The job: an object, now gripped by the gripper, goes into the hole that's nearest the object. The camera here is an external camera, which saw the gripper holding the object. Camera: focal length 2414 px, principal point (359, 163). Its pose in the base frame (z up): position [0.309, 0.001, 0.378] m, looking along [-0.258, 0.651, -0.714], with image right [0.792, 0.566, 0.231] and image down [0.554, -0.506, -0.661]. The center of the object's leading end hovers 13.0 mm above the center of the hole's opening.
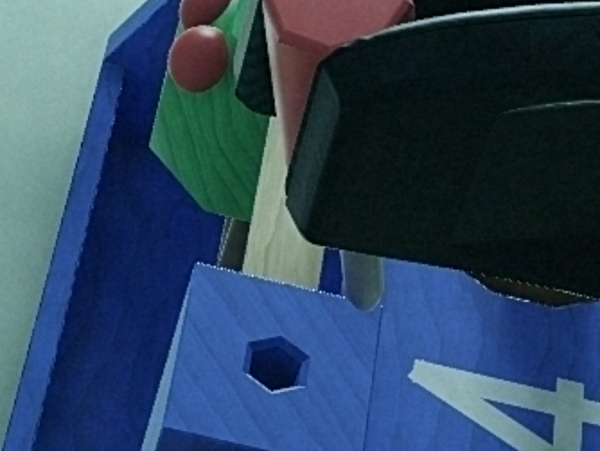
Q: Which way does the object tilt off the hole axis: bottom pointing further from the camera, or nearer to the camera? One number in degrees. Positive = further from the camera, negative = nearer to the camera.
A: +7.9
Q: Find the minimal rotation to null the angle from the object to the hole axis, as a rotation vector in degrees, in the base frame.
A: [-13, 11, 0]
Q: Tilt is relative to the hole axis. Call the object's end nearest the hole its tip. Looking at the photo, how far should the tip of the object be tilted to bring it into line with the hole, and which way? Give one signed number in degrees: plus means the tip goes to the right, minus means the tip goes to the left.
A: -15.0°
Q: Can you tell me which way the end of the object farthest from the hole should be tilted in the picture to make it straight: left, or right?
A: Right
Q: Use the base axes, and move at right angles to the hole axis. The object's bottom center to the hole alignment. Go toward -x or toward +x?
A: -x
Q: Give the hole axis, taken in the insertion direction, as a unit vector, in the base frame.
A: [0.00, 0.00, -1.00]
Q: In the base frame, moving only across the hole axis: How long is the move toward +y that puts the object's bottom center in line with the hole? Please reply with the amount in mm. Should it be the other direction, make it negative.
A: -3.5
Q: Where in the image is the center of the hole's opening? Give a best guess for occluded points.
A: (276, 364)
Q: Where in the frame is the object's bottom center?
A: (365, 304)
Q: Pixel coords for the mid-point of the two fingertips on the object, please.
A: (305, 71)
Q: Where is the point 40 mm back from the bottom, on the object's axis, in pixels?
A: (342, 54)
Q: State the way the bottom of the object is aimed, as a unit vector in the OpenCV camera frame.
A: [0.06, 0.63, 0.77]
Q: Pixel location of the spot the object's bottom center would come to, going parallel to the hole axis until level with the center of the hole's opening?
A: (338, 377)
